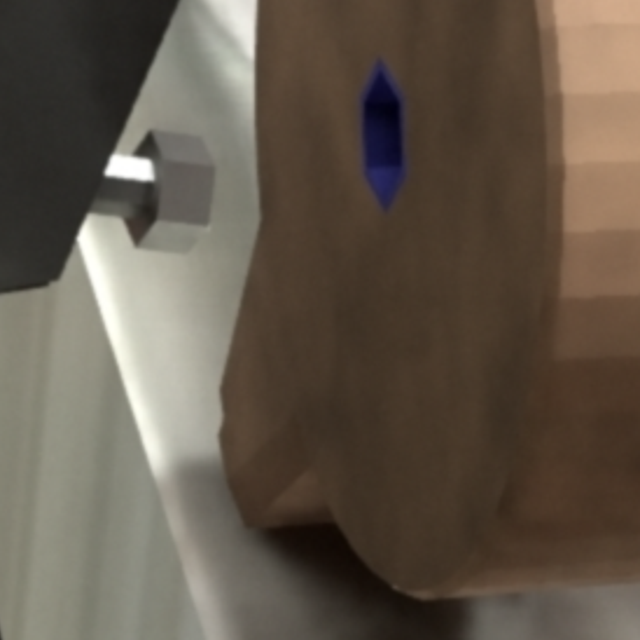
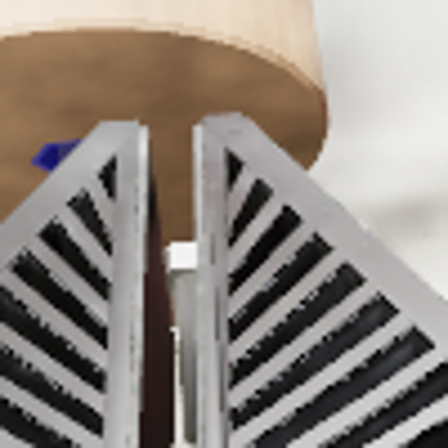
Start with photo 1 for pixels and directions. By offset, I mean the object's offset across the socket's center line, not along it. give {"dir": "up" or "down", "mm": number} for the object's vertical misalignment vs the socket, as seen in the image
{"dir": "down", "mm": 2.4}
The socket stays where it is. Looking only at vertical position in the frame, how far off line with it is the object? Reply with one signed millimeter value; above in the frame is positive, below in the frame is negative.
-2.4 mm
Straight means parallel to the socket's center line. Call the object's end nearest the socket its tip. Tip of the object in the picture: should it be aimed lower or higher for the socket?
higher
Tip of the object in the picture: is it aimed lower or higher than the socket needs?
lower
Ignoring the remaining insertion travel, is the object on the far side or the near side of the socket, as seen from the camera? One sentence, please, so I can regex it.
It is on the near side.
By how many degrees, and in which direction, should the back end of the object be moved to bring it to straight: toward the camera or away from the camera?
6°, away from the camera
